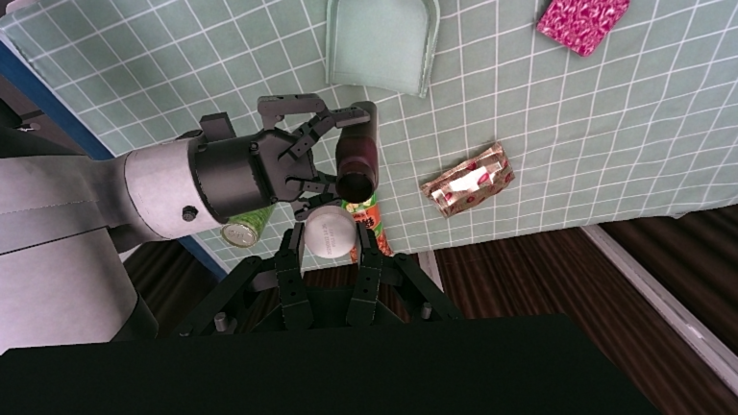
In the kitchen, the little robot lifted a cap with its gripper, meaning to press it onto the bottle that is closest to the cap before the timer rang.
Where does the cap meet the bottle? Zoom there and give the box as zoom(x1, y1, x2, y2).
zoom(290, 130, 430, 270)
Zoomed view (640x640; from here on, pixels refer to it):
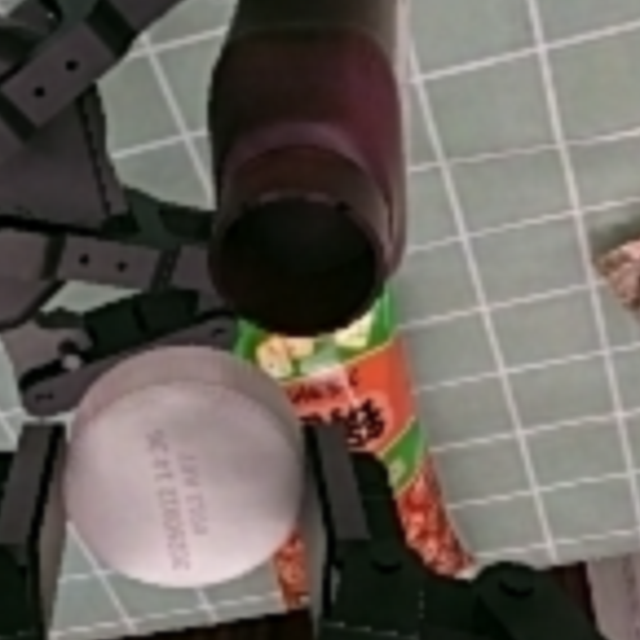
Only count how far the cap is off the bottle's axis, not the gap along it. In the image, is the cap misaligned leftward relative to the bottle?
Yes
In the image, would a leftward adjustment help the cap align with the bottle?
No
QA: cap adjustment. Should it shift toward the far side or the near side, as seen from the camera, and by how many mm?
Near side, 19.9 mm
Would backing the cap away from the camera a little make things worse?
Yes
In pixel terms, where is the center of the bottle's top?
(297, 267)
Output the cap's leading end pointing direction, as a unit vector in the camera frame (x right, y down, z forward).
[-0.12, -0.46, 0.88]
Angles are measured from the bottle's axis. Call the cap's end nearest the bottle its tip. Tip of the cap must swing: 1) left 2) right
2
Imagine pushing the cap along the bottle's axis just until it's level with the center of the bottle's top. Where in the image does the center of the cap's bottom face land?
(211, 334)
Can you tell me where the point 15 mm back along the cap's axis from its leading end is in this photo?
(186, 493)
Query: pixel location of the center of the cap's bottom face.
(187, 446)
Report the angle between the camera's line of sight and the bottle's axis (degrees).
34 deg
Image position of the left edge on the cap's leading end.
(69, 434)
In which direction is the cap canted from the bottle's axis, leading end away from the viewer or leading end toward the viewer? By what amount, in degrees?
away, 12 deg
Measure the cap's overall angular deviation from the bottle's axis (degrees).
13 deg
